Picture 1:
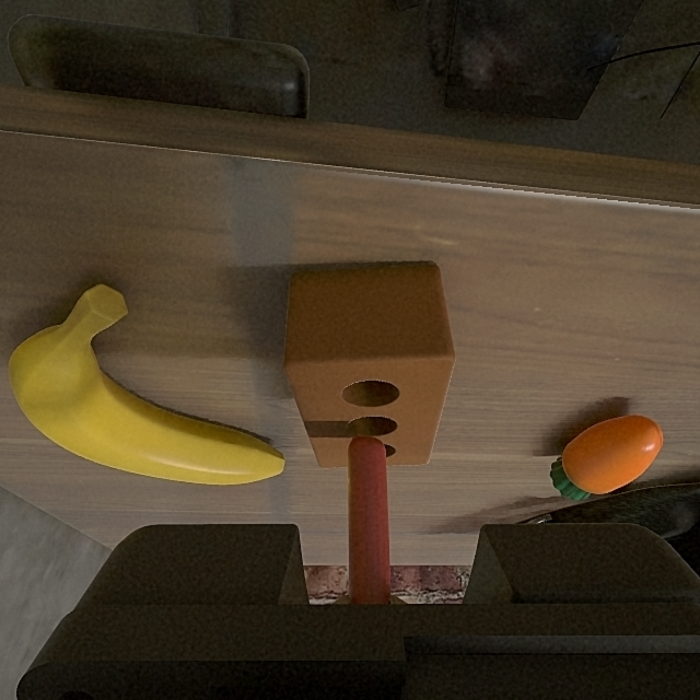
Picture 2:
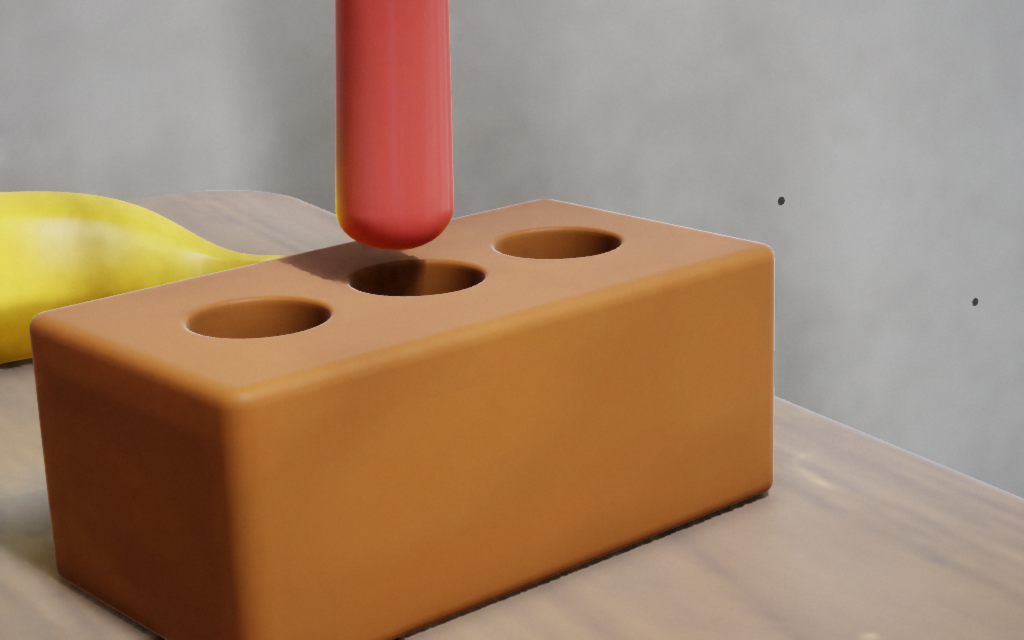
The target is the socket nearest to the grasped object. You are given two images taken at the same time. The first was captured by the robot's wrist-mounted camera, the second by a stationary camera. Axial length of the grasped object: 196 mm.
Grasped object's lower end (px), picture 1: [366, 439]
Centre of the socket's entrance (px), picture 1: [371, 426]
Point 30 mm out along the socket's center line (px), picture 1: [375, 503]
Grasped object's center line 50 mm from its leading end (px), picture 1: [358, 577]
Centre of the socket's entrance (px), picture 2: [417, 278]
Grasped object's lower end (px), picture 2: [395, 248]
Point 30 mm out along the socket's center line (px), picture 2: [408, 74]
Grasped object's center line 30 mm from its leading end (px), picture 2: [386, 42]
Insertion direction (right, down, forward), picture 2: [0.03, 0.96, 0.27]
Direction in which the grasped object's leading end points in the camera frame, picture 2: [0.03, 0.99, 0.16]
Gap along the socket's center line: 4.3 mm
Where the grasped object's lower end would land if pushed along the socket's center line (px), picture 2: [396, 277]
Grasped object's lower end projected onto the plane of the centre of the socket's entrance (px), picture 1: [365, 428]

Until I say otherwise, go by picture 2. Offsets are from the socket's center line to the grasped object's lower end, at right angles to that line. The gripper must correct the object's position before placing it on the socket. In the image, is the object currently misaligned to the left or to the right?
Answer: To the left

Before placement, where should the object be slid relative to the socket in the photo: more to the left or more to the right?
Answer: It should be slid more to the right.

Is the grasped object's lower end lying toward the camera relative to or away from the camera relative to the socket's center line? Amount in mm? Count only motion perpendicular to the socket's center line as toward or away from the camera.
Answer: Away, 0.9 mm

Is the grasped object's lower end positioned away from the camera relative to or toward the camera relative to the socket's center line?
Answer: Away

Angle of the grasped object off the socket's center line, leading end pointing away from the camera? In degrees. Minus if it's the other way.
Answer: -6

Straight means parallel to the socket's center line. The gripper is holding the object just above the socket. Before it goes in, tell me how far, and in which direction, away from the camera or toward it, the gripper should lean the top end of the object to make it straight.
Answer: 6 degrees, toward the camera
